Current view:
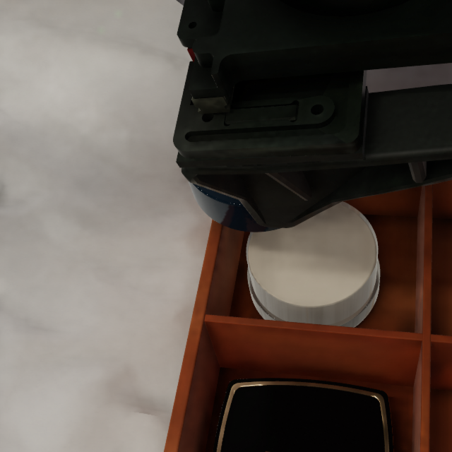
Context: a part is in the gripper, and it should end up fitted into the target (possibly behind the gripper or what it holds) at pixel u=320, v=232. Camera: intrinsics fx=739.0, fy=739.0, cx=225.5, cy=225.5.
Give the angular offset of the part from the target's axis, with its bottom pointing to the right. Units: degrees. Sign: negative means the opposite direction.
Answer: 2
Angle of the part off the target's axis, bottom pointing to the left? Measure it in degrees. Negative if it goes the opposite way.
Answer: -2
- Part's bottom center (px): (260, 169)
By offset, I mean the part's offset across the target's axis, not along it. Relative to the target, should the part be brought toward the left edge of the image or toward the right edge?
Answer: It should be brought toward the right edge.
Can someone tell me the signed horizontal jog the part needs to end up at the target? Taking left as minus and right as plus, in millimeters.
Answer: +21.5 mm
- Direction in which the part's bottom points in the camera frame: [0.16, 0.49, 0.85]
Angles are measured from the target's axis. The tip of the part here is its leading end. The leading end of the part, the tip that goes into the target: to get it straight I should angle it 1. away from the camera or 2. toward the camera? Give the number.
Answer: 2
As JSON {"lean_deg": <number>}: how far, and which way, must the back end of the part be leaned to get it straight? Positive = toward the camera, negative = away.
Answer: {"lean_deg": -4}
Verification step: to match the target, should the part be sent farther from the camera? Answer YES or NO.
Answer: NO
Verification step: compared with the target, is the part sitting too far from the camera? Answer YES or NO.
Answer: YES
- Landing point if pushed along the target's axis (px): (263, 188)
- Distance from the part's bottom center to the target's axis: 32.9 mm
